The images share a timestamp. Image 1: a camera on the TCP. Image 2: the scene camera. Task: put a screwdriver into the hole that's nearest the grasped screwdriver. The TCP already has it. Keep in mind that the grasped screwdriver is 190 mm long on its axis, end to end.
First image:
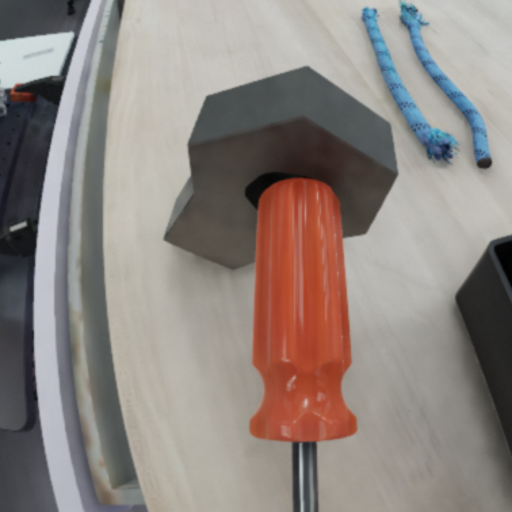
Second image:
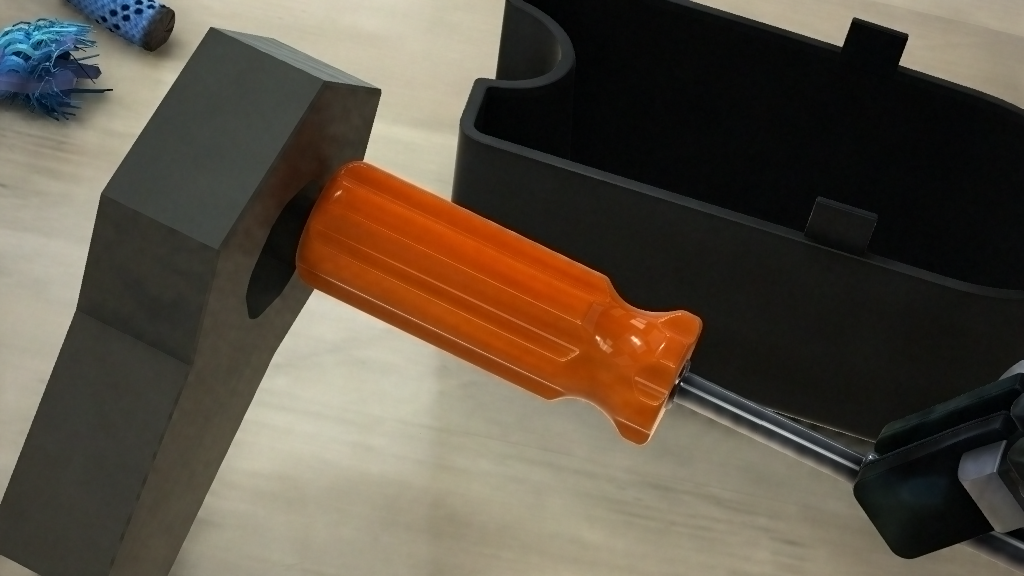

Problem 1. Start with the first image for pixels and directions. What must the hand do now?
Swing the screwdriver's back end 5 degrees left and 4 degrees toward the camera, pivoting on its leading end. Shift the screwdriver 4.5 mm left and 9.4 mm away from the camera. Then guide it straight in.
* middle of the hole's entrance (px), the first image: (286, 198)
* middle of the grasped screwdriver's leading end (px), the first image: (298, 194)
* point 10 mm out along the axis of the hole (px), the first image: (284, 219)
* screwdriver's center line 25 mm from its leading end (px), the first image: (299, 256)
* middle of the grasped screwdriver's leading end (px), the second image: (317, 214)
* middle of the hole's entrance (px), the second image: (283, 249)
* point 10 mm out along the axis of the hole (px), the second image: (324, 268)
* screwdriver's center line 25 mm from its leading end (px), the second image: (421, 263)
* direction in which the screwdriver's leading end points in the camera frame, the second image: [-0.90, -0.43, 0.09]
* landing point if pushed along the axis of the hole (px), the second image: (300, 206)
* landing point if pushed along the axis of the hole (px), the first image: (299, 185)
